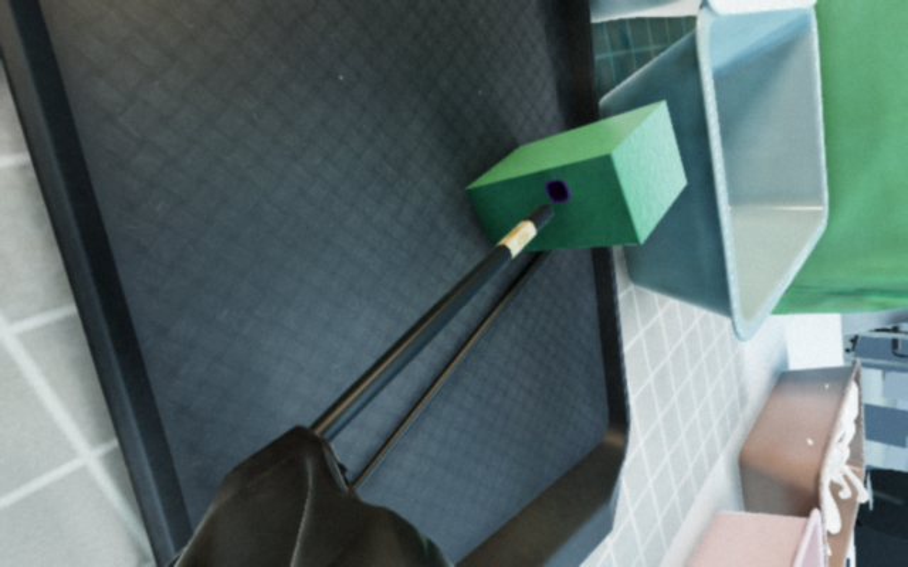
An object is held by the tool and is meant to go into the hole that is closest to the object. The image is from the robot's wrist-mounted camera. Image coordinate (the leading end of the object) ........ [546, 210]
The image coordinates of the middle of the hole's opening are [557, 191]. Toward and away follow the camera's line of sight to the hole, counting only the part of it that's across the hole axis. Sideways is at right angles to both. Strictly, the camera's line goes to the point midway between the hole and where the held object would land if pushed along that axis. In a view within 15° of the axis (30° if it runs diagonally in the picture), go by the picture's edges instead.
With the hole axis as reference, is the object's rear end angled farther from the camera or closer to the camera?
Closer
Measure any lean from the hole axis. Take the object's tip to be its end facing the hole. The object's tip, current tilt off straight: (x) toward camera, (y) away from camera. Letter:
y
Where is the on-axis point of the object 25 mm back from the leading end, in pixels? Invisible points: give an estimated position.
[518, 237]
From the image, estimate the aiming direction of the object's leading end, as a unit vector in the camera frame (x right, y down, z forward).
[0.59, -0.56, 0.58]
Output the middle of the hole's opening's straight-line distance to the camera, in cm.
20.5 cm
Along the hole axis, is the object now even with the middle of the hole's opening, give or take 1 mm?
No
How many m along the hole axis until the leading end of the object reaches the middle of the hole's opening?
0.0145 m
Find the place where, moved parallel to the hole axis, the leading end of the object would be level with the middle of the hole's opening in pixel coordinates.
[562, 195]
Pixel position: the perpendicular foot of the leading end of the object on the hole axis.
[541, 206]
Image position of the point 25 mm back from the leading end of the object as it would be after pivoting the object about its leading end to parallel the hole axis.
[515, 240]
